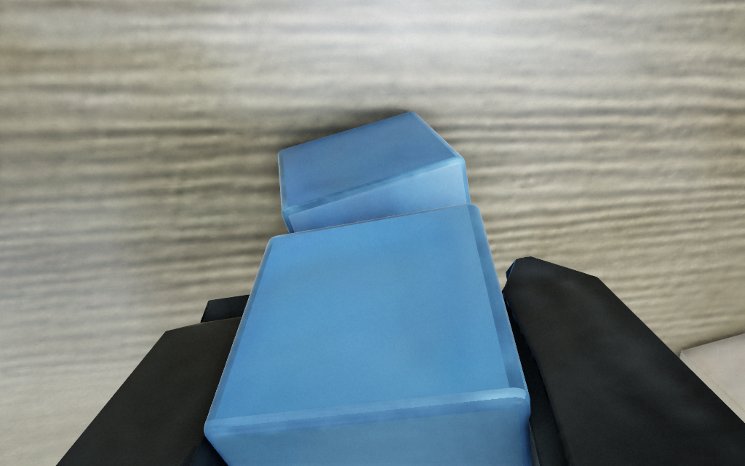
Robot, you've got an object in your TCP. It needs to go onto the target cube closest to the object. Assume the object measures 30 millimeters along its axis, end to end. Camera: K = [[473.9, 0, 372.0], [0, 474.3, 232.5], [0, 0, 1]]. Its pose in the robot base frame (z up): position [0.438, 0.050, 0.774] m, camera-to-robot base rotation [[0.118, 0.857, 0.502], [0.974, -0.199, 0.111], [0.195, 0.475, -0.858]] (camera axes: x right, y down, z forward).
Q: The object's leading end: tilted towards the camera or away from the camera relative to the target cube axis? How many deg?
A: 3° towards
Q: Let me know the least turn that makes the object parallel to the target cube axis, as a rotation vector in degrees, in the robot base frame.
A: [-14, -6, 0]
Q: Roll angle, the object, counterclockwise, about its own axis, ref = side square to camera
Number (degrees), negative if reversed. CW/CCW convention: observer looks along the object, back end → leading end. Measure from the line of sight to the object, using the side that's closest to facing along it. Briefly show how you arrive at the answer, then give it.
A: Across its leading end, its midline runs from [298, 305] to [487, 278]
Square to the camera, that would run from [294, 291] to [487, 293]
So it's rolled about 12° counterclockwise
Final answer: +12
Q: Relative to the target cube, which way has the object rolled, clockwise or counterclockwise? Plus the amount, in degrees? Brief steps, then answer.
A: Across its leading end, its midline runs from [298, 305] to [487, 278]
Matched to the target cube, that would run from [298, 306] to [487, 278]
So it's rolled about 0°
Final answer: 0°
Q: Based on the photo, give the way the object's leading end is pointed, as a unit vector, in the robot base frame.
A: [-0.10, 0.24, -0.97]
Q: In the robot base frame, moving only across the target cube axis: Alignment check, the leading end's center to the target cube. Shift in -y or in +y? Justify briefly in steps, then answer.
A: Move right ≈ 2.6 mm, along [-0.22, 0.98, 0.00]
Move away from the camera ≈ 1.4 mm, along [0.98, 0.22, 0.00]
y: 2.6 × 0.98 + 1.4 × 0.22 = 2.9 mm
Final answer: +y
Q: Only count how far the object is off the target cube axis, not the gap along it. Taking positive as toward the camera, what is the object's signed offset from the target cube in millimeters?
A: +1.4 mm
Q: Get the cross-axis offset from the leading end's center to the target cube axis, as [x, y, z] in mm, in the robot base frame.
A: [0.8, 2.8, 0.0]
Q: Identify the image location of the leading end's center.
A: [389, 292]
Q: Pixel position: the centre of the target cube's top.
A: [394, 261]
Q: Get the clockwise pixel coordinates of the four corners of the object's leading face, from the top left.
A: [266, 234], [478, 197], [495, 342], [324, 363]
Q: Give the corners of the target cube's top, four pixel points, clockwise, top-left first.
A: [278, 211], [466, 154], [487, 302], [333, 352]
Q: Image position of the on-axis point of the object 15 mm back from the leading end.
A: [389, 375]
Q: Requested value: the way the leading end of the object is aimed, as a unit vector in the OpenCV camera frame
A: [0.03, -0.59, 0.80]
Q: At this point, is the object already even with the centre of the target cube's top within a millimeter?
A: no
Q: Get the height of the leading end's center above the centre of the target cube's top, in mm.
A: 9.0
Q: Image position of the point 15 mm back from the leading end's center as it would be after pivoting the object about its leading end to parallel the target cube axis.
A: [417, 363]
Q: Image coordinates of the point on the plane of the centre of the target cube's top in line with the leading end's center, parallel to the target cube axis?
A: [377, 261]
